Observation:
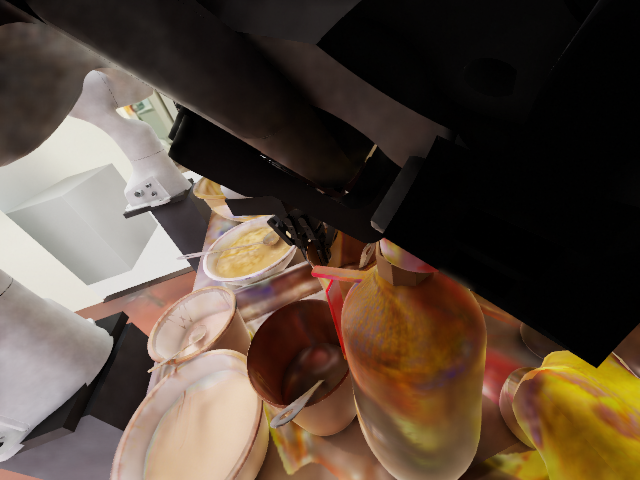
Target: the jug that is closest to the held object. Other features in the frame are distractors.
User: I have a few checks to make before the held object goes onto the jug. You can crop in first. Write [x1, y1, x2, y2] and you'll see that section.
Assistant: [330, 180, 540, 390]
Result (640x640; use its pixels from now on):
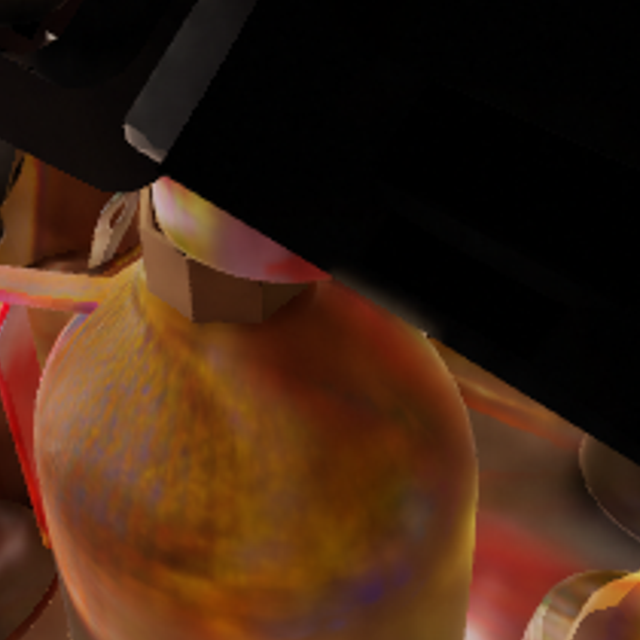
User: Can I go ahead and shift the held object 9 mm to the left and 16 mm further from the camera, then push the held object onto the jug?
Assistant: Not yet. Swing the held object's tail end 2 degrees to the left, pivoting on its bottom. Then make that move, and slide it straight on.
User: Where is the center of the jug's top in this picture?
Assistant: (219, 202)
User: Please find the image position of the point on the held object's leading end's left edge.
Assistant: (154, 204)
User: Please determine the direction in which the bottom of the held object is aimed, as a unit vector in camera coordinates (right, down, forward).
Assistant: [0.20, 0.79, 0.58]
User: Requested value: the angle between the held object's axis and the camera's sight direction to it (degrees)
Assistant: 50
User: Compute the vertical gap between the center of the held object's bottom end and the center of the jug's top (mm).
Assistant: 13
